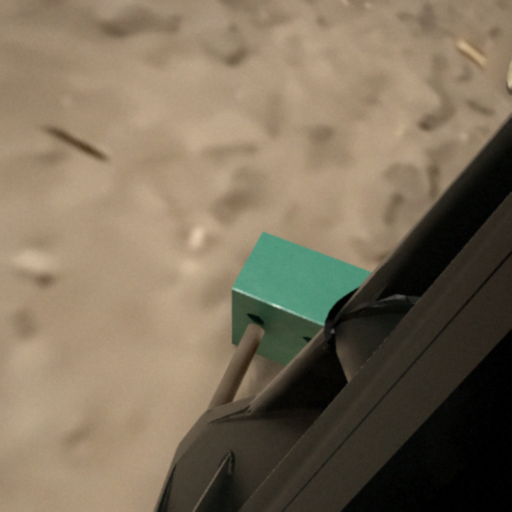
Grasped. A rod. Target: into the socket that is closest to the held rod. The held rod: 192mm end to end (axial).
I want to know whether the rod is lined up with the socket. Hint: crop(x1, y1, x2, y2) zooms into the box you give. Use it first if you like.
crop(200, 280, 320, 400)
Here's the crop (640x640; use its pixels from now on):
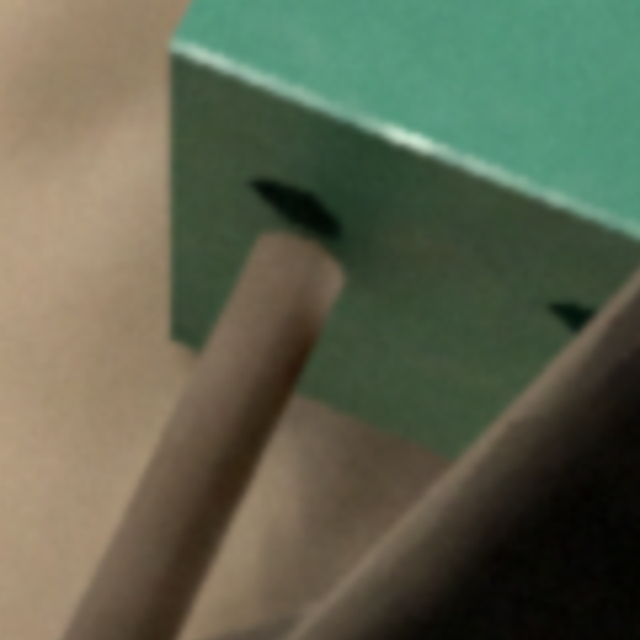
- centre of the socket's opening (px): (295, 205)
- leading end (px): (309, 256)
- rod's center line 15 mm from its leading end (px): (183, 518)
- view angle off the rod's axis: 62°
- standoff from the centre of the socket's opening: 0.6 mm
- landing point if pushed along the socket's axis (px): (314, 246)

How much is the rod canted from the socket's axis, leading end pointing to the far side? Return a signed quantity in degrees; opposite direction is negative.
+3

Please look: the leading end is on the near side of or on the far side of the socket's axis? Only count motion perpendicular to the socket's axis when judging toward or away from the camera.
far side
